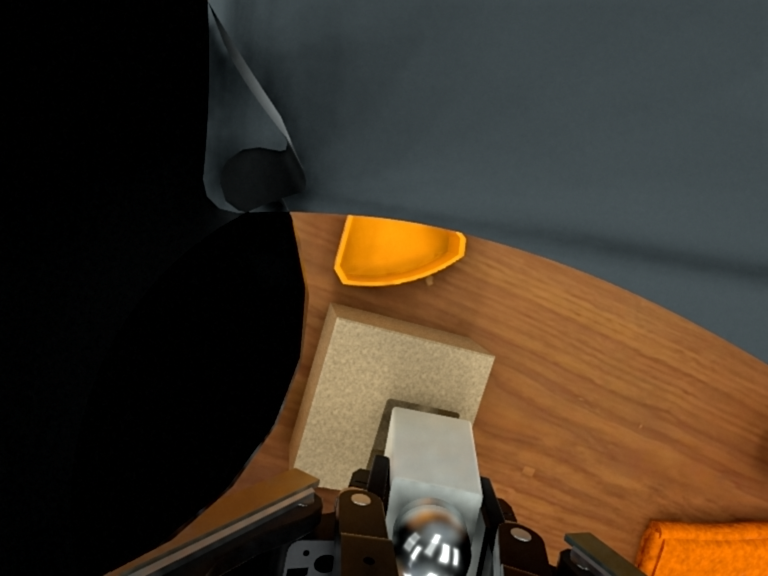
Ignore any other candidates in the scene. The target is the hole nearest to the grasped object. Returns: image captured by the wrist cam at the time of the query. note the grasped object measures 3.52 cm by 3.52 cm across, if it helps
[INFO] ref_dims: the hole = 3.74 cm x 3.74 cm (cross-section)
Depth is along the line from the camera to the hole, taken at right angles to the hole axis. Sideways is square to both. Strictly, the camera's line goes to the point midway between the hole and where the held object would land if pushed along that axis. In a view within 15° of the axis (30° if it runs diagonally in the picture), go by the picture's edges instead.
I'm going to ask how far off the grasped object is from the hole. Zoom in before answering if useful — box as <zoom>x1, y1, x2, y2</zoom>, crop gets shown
<zoom>250, 206, 620, 576</zoom>
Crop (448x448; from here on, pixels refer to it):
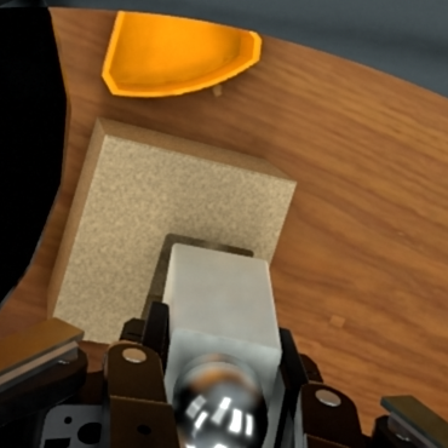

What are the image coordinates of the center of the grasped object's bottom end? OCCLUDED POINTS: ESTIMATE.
(212, 296)

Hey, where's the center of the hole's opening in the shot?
(197, 286)

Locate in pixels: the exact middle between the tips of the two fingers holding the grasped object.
(214, 348)

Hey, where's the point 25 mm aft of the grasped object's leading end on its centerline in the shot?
(213, 327)

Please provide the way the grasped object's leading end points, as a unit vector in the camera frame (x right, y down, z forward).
[0.07, -0.06, 1.00]

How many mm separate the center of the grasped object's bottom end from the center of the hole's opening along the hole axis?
12.4 mm

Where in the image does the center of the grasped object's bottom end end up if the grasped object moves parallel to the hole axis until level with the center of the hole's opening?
(203, 280)

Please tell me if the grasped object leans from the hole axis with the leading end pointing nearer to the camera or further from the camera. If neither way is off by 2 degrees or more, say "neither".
Further

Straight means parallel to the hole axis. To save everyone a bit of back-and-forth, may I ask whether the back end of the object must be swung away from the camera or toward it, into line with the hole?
Away

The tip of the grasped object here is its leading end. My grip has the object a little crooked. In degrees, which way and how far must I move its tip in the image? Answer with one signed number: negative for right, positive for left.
11°

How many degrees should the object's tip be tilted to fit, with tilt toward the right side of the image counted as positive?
-11°

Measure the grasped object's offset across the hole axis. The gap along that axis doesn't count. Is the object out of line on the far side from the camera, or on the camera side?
On the camera side, 0.9 mm.

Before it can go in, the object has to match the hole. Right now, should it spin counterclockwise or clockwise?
clockwise

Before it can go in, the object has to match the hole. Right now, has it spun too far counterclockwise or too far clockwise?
counterclockwise

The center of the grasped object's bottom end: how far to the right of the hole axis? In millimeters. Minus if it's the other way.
2.9

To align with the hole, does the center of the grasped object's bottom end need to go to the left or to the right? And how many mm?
2.9 mm left

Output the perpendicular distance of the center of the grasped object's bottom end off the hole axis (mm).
3.0
